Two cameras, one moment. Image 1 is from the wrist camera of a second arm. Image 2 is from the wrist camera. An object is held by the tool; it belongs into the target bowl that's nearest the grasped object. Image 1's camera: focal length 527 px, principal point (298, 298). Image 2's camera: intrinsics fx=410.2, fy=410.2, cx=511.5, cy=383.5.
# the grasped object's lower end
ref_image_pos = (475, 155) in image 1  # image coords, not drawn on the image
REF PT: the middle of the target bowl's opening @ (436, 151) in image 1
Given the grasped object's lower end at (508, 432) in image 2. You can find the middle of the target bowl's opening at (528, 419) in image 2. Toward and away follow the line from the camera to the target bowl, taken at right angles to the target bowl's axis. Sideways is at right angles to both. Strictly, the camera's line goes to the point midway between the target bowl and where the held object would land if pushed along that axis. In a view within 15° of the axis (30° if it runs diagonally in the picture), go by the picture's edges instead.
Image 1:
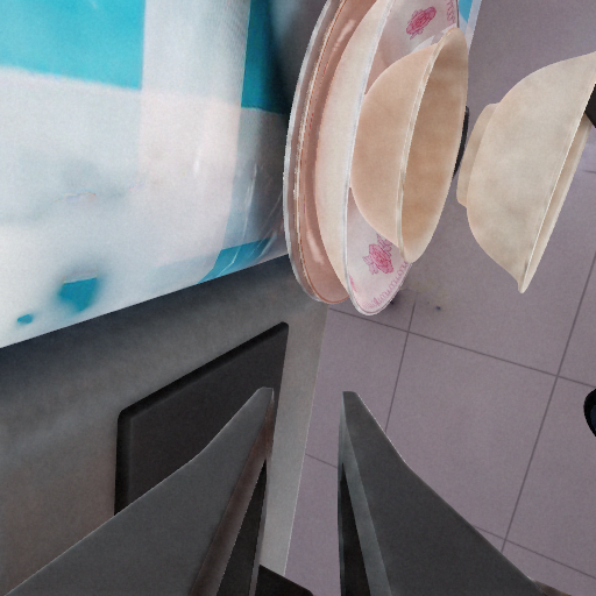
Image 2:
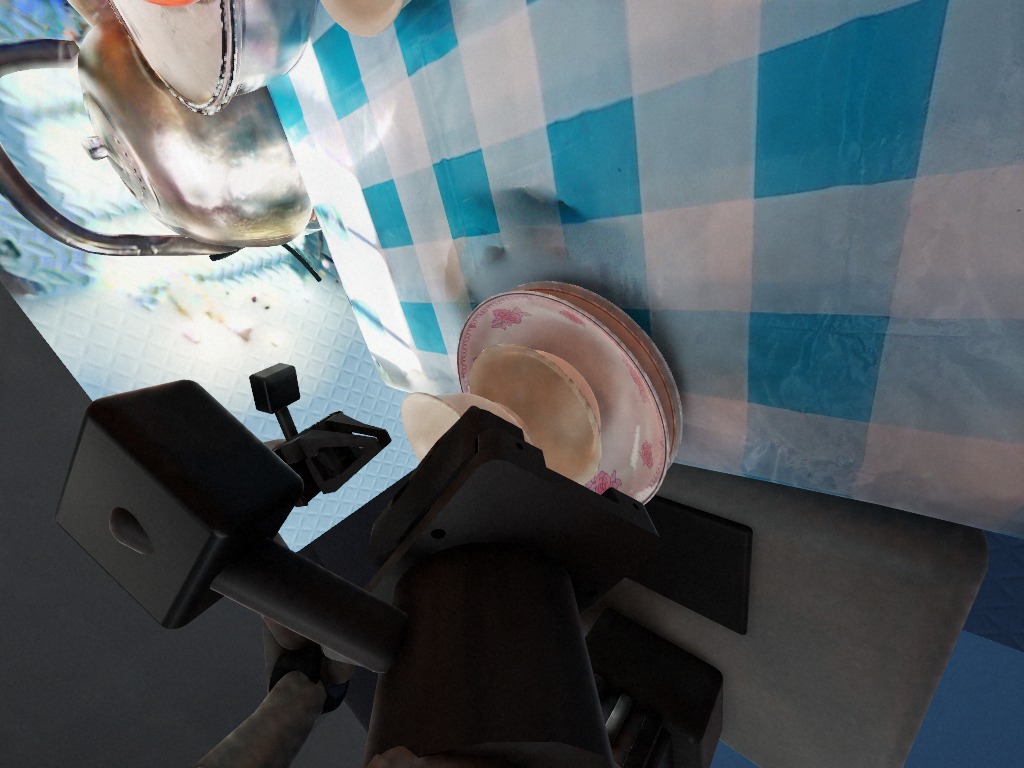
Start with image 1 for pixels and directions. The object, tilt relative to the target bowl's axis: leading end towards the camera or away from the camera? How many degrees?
3° away
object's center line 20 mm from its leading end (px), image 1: (516, 164)
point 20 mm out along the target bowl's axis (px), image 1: (476, 157)
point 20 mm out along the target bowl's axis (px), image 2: (509, 435)
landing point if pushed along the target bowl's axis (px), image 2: (526, 418)
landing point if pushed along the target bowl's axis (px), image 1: (436, 149)
